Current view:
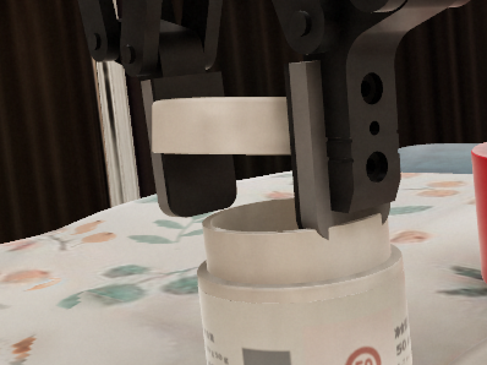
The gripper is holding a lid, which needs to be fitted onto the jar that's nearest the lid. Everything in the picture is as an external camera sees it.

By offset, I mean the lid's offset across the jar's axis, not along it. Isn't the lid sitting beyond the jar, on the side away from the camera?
Yes
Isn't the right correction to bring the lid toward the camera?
Yes
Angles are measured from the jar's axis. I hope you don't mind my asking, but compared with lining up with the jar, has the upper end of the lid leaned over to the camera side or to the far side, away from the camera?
Far side
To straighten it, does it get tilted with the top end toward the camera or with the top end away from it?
Top toward
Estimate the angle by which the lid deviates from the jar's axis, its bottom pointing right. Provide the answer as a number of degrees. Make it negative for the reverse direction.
-6.1
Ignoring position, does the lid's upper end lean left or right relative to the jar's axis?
right
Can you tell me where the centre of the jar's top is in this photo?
(293, 212)
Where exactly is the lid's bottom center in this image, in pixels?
(257, 152)
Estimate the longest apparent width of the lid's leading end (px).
211 px
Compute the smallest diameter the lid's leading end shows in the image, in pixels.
5 px
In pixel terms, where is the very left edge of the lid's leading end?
(153, 152)
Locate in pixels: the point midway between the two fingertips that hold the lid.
(262, 205)
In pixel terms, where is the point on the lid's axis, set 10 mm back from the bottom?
(257, 111)
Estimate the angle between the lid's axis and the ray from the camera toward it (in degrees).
89.0 degrees
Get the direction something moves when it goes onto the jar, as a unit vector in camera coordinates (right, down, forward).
[0.11, 0.99, 0.11]
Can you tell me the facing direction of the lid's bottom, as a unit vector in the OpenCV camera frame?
[0.00, 1.00, 0.02]
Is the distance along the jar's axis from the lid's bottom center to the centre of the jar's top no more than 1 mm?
no
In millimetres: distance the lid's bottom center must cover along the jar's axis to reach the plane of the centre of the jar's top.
13.9 mm
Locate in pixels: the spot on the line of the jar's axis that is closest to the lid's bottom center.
(287, 153)
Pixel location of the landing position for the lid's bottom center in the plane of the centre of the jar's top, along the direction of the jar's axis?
(263, 208)
